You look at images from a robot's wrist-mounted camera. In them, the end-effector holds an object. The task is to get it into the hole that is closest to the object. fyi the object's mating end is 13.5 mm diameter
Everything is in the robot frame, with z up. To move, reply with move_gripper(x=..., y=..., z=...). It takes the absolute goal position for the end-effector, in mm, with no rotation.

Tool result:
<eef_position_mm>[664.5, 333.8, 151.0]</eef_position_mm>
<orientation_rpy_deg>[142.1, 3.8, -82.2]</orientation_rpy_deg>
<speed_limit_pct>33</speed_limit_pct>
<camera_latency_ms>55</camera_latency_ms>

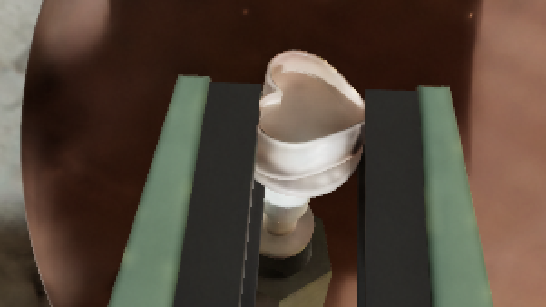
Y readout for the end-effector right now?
333.8
